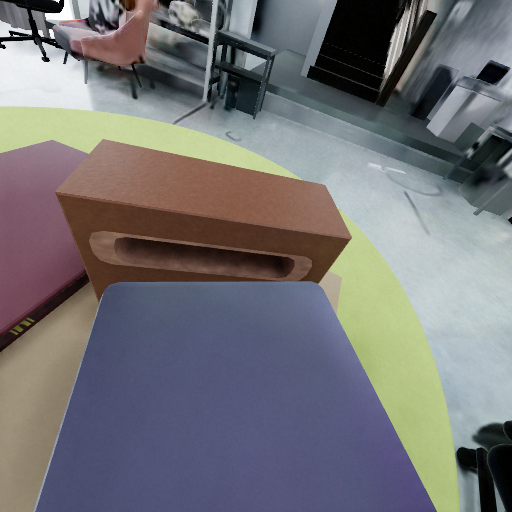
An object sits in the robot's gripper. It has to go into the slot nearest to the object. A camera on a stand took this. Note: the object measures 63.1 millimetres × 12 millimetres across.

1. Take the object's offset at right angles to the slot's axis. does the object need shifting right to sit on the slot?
no
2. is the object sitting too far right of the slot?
yes
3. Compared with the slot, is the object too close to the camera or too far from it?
Too close
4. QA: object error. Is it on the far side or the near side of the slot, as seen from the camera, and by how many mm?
Near side, 5.9 mm
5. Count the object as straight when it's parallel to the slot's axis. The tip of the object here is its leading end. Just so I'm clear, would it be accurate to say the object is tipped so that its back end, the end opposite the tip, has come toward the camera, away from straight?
Yes
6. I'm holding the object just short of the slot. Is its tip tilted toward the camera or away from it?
Away from the camera.
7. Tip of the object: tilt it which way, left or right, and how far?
7° to the right
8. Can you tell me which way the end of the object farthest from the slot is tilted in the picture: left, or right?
Right
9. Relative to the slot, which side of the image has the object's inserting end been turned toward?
Left
